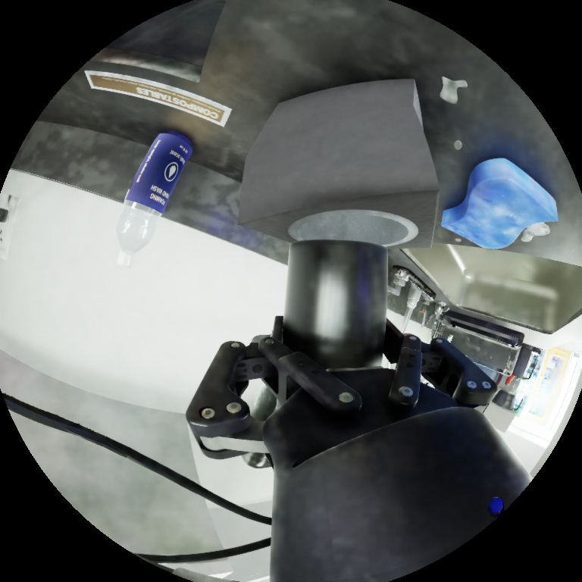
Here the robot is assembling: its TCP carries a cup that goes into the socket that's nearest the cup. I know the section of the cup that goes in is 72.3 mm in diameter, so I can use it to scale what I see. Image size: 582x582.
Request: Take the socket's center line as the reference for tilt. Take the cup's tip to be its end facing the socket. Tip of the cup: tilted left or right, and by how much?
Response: Right by 2°
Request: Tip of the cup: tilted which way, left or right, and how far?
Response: 2° to the right
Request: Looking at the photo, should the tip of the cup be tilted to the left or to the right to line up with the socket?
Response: To the left.
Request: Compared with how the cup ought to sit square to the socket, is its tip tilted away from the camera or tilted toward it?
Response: Toward it
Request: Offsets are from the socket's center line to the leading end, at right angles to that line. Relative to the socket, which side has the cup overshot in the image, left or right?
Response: Left
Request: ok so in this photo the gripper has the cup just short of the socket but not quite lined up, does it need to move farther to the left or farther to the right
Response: farther to the right
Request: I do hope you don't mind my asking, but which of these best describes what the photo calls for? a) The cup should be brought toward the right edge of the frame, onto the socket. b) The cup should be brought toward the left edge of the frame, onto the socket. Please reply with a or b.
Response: a
